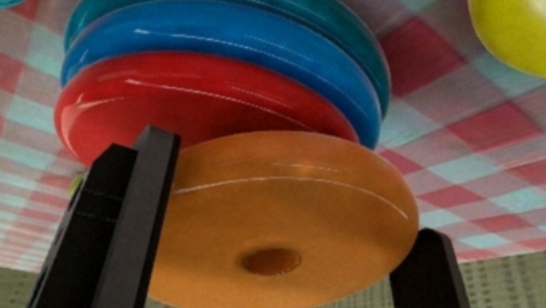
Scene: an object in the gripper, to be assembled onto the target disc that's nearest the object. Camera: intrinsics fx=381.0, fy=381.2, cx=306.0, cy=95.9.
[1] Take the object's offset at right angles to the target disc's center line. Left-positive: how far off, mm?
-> -21 mm
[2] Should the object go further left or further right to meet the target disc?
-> left
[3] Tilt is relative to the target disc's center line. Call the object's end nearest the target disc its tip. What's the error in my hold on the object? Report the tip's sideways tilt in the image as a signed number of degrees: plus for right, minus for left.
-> -8°
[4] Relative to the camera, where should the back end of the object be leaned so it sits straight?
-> Away from the camera
